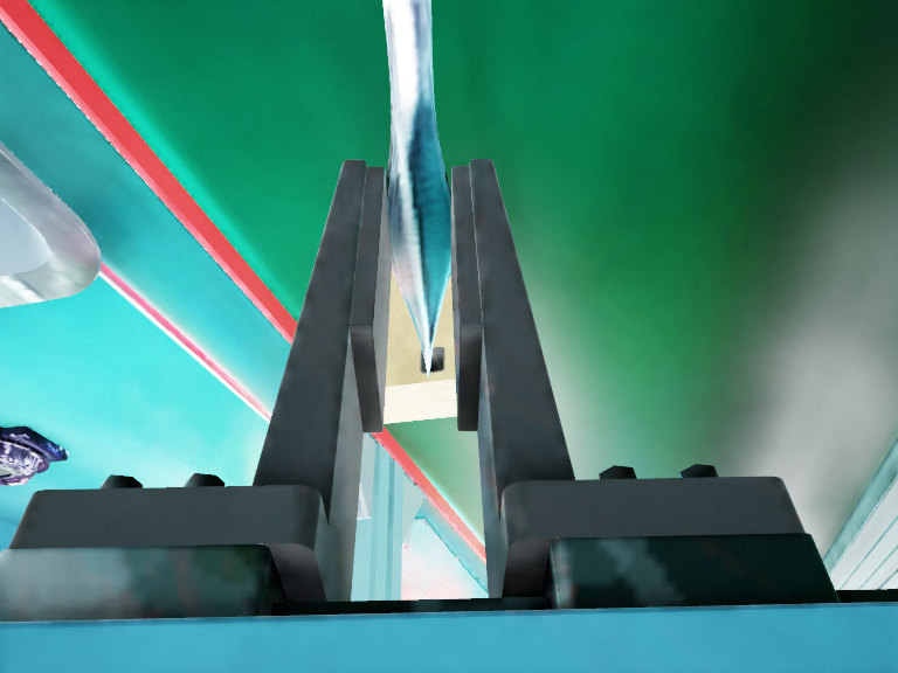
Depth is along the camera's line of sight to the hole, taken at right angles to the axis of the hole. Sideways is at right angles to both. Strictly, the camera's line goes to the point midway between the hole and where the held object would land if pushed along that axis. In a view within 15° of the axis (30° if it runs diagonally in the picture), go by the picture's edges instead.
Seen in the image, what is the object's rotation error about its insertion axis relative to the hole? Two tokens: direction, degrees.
anticlockwise 11.2
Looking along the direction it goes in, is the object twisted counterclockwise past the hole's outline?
Yes.
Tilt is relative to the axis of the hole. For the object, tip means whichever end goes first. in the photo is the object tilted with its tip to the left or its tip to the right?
left
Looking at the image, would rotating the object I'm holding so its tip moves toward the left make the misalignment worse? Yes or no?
Yes
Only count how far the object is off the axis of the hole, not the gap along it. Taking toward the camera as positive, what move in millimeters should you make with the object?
-8 mm
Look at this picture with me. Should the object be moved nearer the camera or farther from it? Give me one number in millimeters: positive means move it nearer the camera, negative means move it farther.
-8 mm
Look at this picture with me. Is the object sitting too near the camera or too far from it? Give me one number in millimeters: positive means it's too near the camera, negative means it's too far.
+8 mm
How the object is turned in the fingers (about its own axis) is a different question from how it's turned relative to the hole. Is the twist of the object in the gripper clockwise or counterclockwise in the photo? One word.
counterclockwise
